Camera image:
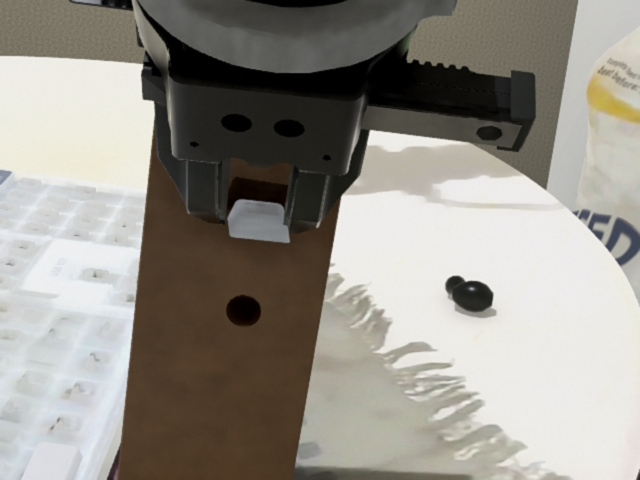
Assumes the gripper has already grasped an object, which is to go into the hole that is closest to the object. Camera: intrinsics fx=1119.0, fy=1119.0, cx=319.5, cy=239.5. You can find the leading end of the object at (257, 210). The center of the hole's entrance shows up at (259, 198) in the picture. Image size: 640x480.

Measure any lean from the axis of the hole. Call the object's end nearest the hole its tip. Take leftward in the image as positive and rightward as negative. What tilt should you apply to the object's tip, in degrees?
-8°

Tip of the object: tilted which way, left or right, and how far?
8° to the left

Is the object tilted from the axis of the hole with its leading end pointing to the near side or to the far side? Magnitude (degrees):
far side, 4 degrees

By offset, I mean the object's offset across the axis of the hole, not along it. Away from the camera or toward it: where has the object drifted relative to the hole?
Away from it

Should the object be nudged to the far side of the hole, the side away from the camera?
No
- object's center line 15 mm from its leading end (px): (261, 228)
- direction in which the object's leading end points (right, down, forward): [-0.12, -0.34, 0.93]
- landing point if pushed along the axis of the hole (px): (259, 200)
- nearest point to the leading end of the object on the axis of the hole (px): (257, 208)
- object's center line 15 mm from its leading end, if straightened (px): (253, 229)
